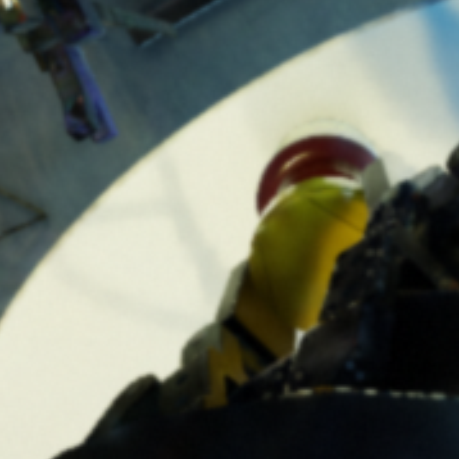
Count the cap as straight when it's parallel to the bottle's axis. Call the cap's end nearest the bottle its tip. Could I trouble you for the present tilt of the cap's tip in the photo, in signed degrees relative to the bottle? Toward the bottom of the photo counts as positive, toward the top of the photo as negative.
-5.7°
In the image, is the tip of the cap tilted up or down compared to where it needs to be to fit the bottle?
up
